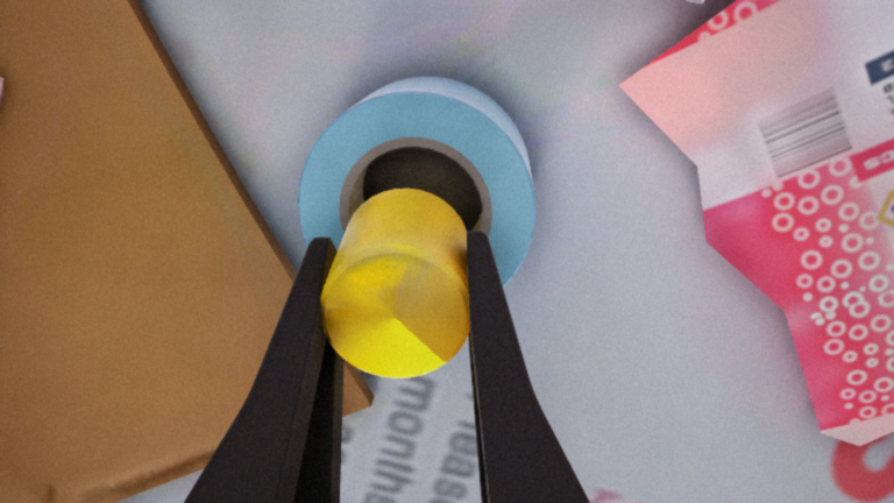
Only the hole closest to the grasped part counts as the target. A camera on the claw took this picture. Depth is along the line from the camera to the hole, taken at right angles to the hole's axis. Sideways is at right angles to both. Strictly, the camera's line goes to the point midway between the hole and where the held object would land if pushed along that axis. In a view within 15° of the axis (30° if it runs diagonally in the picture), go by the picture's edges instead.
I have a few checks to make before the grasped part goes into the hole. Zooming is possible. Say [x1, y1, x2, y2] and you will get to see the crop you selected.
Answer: [280, 70, 650, 440]
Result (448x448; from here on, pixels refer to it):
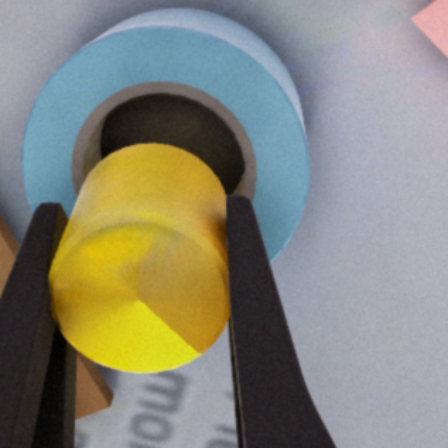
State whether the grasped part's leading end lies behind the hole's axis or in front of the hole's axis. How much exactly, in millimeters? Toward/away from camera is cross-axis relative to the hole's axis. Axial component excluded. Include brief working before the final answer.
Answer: Leading end at [153, 214], hole at [163, 174]
Gap along the axis ≈ 2.6 mm
Pushed straight in, it lands at [155, 209]
Its miss has a component of 36.3 px away from the viewer
Scale that way ≈ 5.47 px/mm
Offset = 36.3 / 5.47 = 6.6 mm
Final answer: 6.6 mm behind
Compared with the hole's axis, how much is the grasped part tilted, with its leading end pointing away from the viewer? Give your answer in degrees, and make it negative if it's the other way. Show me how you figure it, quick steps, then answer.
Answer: Leading end at [153, 214]
20 mm back along its center line: [144, 269]
If it were straight, that would be at [135, 260]
The difference has a component of 5.0 px away from the viewer
At about 6.14 px/mm, that's 5.0 / 6.14 = 0.8 mm
Its back end leans asin(0.8 / 20) = 2° that way, so its leading end points toward the viewer
Final answer: -2
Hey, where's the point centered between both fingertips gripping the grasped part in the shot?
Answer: [145, 213]
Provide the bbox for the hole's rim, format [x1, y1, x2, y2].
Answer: [82, 92, 245, 249]
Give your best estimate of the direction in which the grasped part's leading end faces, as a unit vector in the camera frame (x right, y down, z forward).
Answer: [0.01, -0.41, 0.91]
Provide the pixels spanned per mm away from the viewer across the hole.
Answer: 5.6
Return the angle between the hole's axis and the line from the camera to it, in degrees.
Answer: 18
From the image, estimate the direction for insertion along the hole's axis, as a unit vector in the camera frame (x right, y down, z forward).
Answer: [0.08, -0.34, 0.94]
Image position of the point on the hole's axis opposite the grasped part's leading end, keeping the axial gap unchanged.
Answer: [161, 178]
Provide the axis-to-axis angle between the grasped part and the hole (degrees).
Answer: 6
